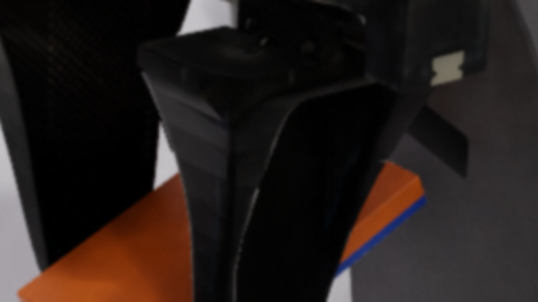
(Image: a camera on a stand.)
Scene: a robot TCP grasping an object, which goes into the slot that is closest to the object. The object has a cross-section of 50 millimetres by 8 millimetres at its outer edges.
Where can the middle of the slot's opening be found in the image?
[397, 104]
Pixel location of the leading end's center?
[346, 150]
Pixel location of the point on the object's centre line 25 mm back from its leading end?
[260, 218]
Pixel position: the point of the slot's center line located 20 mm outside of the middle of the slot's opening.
[319, 128]
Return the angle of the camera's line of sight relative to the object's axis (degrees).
65°
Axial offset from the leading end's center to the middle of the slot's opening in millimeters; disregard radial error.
13.8 mm
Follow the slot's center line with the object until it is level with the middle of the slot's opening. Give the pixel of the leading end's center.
[399, 133]
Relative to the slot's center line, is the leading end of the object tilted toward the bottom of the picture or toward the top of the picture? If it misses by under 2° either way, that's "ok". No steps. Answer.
Up
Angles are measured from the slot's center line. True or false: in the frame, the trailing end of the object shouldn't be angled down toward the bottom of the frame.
True
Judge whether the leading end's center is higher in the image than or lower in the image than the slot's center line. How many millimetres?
Lower, 6.2 mm
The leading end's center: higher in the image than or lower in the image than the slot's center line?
Lower
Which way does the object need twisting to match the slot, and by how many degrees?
Clockwise, 5°
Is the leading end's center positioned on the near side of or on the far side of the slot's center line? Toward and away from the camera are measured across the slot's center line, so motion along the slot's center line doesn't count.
Far side
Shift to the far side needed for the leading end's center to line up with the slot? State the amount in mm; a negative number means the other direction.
-3.1
